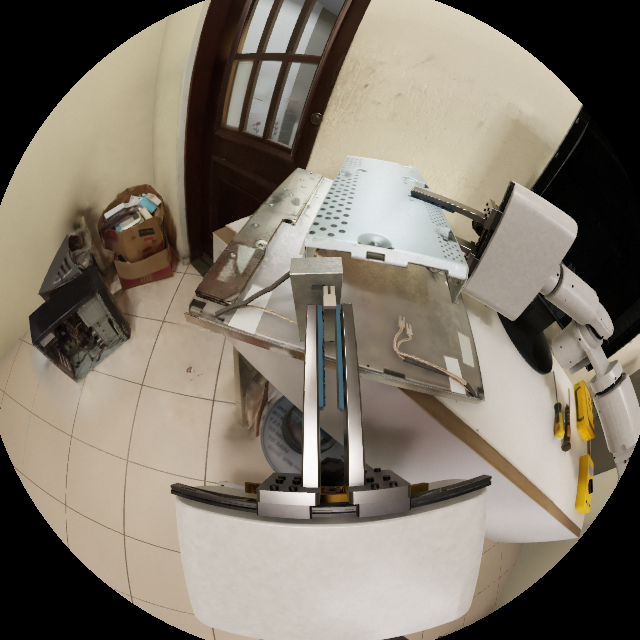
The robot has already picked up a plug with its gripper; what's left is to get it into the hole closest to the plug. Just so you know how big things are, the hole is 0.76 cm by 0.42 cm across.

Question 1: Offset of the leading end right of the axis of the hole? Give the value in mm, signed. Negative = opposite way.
5.9
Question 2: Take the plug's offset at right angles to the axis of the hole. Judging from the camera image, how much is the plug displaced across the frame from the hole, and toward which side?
5.9 mm toward the right
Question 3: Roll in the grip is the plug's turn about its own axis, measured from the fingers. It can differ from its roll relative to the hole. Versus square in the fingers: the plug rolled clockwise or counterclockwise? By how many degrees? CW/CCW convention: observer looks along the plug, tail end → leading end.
Unclear from this view: probably between 17° clockwise and 12° counterclockwise. A closer look or another angle would help.
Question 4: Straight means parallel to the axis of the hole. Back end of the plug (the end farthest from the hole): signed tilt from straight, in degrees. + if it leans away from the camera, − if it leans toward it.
6°
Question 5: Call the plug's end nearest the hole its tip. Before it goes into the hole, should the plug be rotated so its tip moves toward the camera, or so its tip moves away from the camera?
It should be rotated so its tip moves away from the camera.
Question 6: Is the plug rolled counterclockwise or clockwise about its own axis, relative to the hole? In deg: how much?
Hard to tell from this view: somewhere between 13° clockwise and 16° counterclockwise. I'd look again from closer, or from another side.
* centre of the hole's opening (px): [318, 287]
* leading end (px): [328, 287]
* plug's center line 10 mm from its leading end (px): [329, 302]
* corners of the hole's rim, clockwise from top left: [311, 284], [325, 284], [325, 289], [311, 289]
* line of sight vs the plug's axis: 53°
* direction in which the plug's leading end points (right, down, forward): [-0.02, -0.87, 0.49]
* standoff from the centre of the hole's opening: 0.7 mm
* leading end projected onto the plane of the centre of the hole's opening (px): [328, 286]
